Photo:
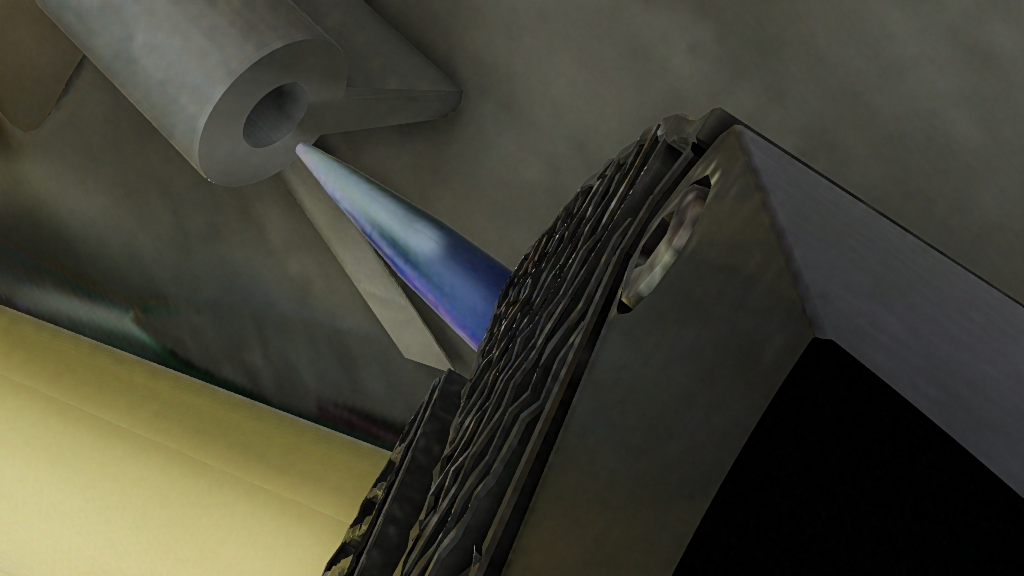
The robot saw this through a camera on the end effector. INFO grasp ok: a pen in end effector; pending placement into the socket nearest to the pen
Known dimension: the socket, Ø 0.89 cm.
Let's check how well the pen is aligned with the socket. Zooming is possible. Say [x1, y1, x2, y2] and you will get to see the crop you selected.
[170, 0, 510, 340]
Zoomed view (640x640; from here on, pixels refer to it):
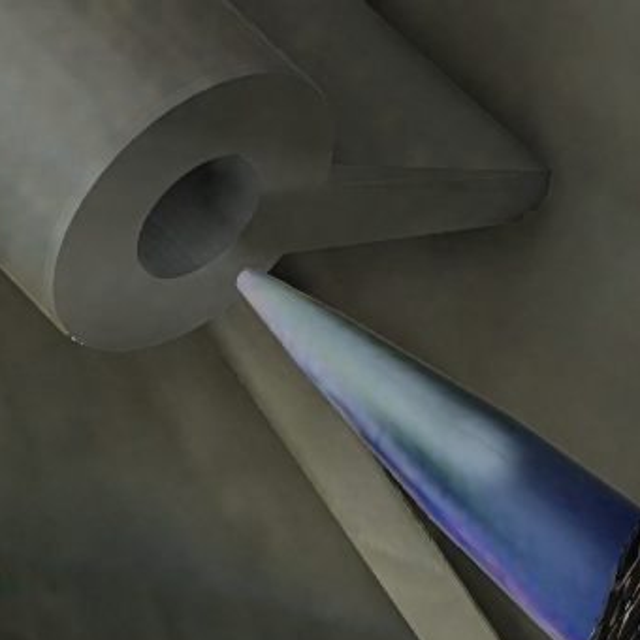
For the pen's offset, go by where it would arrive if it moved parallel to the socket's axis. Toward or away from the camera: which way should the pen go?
Away from the camera
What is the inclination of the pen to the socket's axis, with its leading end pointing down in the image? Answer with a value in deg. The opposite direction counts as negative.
4
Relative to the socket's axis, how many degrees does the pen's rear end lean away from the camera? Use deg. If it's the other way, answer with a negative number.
1
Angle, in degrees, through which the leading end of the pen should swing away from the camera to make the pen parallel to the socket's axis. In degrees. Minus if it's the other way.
1
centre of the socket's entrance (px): (200, 218)
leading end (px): (243, 275)
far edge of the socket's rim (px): (229, 246)
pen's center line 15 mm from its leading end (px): (443, 443)
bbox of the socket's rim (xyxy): [137, 155, 261, 278]
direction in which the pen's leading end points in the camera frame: [-0.75, -0.62, 0.22]
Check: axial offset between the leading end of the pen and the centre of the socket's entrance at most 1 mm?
no
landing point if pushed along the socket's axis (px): (170, 202)
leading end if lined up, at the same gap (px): (272, 288)
